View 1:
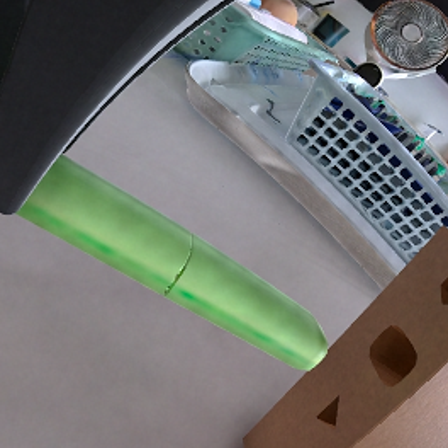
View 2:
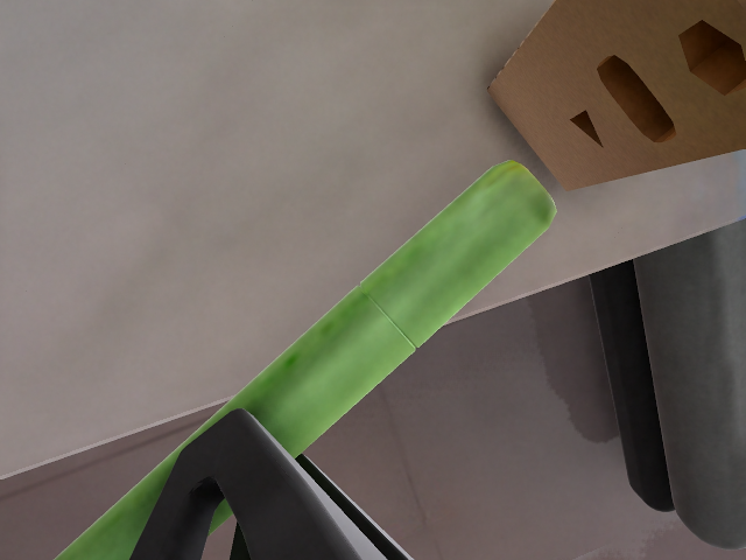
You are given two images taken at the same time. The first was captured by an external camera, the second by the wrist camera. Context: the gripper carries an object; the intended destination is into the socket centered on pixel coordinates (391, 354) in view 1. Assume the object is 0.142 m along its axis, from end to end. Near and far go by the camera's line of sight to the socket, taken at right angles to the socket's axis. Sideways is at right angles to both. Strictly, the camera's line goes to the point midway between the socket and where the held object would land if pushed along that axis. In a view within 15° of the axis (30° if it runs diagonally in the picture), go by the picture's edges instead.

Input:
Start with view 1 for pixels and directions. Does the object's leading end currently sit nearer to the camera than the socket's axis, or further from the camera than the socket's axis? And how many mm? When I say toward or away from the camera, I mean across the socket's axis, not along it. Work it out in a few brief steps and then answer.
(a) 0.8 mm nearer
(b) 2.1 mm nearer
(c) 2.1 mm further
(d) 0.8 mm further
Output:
View 1: leading end at (313, 346), socket at (391, 354)
View 2: leading end at (533, 184), socket at (635, 100)
Let g be the gap along the axis, d the offset away from view 1's camera, and s the offset downward in view 1
s ≈ 8.5 mm
In view 1 it looks 16.2 mm out along the axis: 0.74 g + 0.67 d - 0.04 s = 16.2
In view 2 it looks 0.2 mm across the axis (down is positive): -0.96 d + 0.26 s = 0.2
Solving: g = 20.5 mm, d = 2.1 mm
Answer: c
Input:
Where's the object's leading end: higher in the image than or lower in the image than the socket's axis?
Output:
lower
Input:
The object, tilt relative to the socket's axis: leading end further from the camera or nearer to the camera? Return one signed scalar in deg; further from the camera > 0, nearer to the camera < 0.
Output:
4
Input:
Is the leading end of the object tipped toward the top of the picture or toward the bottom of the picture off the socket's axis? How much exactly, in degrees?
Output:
down, 2°
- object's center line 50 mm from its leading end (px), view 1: (121, 229)
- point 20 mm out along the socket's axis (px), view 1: (338, 319)
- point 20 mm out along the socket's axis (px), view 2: (545, 173)
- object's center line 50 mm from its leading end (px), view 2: (338, 359)
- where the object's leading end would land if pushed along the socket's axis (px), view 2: (619, 114)
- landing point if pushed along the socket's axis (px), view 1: (370, 379)
